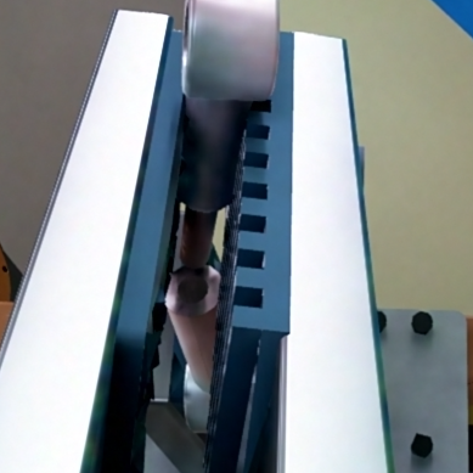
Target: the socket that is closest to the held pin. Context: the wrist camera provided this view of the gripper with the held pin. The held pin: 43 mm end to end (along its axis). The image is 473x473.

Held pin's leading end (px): [194, 256]
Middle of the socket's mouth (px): [192, 290]
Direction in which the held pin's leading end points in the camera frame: [-0.15, 0.62, 0.77]
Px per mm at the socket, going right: 9.6
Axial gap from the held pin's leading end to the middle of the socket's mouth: 0.6 mm
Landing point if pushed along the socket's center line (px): [194, 259]
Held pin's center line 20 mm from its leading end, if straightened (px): [169, 149]
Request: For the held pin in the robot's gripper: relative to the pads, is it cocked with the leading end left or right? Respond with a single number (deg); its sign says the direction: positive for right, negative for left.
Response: -0.4
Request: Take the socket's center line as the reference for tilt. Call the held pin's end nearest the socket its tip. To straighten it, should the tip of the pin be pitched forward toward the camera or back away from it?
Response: The tip should be pitched forward toward the camera.
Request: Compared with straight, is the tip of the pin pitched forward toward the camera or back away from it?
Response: The tip is pitched back away from the camera.
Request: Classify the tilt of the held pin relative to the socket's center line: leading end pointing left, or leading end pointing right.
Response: Left
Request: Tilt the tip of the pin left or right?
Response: Right
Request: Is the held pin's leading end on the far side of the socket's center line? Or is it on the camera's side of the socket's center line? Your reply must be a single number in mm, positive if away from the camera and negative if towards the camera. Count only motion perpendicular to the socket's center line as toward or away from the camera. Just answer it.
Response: 3.5
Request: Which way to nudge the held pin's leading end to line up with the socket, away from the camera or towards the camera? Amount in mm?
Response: 3.5 mm towards
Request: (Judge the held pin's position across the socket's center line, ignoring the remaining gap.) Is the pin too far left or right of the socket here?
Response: right
